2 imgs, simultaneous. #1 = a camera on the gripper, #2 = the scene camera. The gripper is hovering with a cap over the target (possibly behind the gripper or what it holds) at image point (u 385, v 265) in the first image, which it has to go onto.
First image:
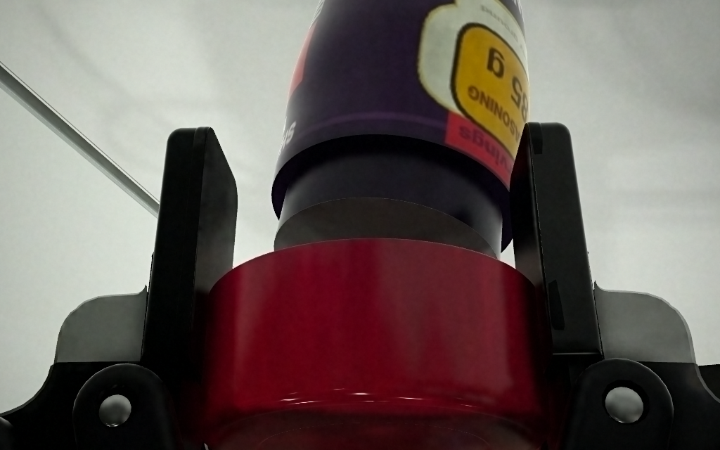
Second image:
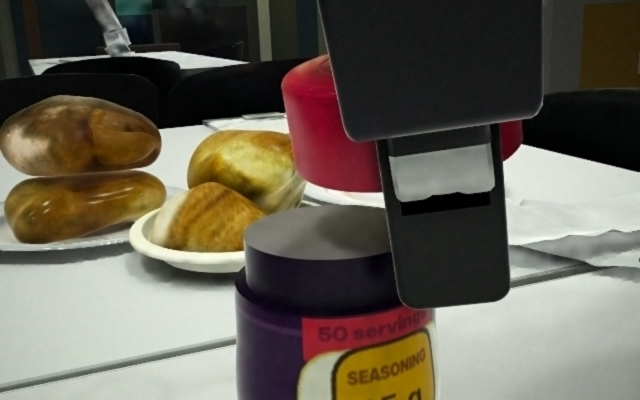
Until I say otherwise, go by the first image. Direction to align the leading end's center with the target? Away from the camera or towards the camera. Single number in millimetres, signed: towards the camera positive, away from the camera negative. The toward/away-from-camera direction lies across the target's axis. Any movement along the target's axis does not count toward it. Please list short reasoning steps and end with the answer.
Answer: The first image: leading end at (372, 311), target at (385, 265)
The second image: leading end at (406, 148), target at (332, 228)
Let g be the gap along the axis, d the offset away from the first image's camera, and s the offset to the right in the first image
s ≈ -0.9 mm
In the first image it looks 7.2 mm out along the axis: 0.85 g + 0.52 d = 7.2
In the second image it looks 17.3 mm across the axis (right is positive): -0.98 d - 0.19 s = 17.3
Solving: g = 19.2 mm, d = -17.5 mm
Answer: -17.5

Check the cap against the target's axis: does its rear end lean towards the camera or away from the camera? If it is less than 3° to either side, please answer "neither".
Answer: away

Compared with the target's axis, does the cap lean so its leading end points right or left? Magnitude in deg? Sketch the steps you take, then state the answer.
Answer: Leading end at (372, 311)
20 mm back along its center line: (373, 441)
If it were straight, that would be at (354, 435)
The difference has a component of 20.2 px right
At about 7.06 px/mm, that's 20.2 / 7.06 = 2.9 mm
Its rear end leans asin(2.9 / 20) = 8° that way, so its leading end points left
Answer: left, 8°
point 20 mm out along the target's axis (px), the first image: (370, 364)
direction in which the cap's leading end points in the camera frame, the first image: [0.00, -0.88, 0.47]
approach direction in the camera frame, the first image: [0.14, -0.82, 0.56]
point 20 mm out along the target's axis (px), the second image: (329, 145)
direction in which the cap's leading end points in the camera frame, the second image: [0.17, 0.91, 0.37]
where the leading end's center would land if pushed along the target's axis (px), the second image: (406, 229)
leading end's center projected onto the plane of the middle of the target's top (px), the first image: (387, 211)

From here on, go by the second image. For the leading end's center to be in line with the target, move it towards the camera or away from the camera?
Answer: away

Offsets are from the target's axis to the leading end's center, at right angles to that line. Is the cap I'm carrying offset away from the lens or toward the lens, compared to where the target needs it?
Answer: It's offset toward the lens.
